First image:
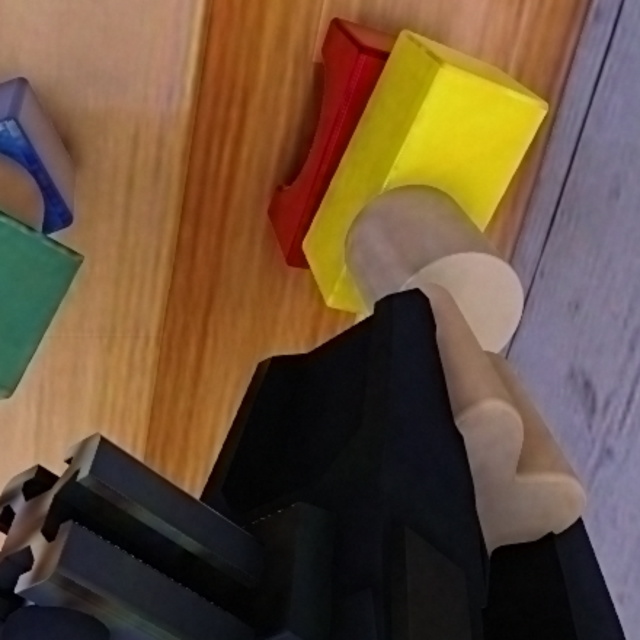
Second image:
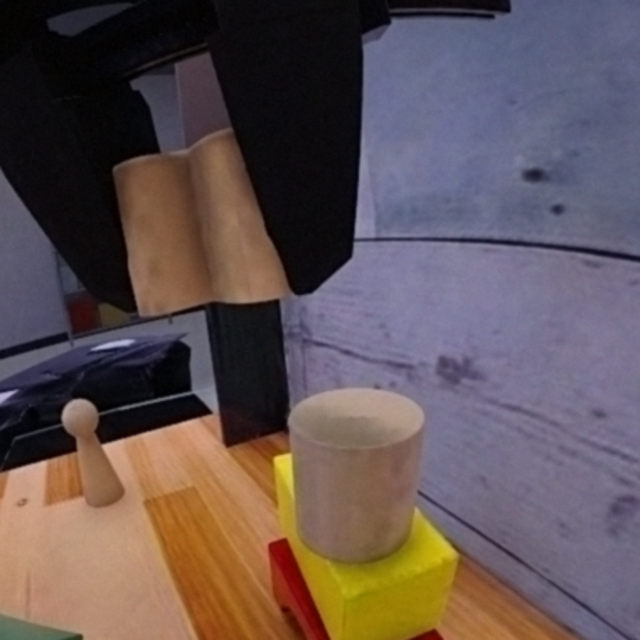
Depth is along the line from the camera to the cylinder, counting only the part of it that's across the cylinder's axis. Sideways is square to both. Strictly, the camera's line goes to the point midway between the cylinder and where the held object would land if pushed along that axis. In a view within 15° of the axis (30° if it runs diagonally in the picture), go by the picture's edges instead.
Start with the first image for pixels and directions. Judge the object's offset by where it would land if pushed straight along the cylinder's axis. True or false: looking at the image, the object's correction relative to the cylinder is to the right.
True
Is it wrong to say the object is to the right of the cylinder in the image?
Yes
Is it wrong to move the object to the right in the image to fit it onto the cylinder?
No
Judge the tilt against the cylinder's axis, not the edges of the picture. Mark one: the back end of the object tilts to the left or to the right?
left
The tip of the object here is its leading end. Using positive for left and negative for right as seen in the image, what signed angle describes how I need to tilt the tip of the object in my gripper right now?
3°
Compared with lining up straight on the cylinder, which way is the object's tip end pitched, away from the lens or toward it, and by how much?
Away from the lens, 2°
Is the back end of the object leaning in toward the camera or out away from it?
toward
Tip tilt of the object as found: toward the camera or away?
As found, the tip is tilted 2° away from the camera.
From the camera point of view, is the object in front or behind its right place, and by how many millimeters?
In front, 19.0 mm
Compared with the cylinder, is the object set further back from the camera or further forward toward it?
Further forward
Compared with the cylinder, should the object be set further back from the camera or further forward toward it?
Further back
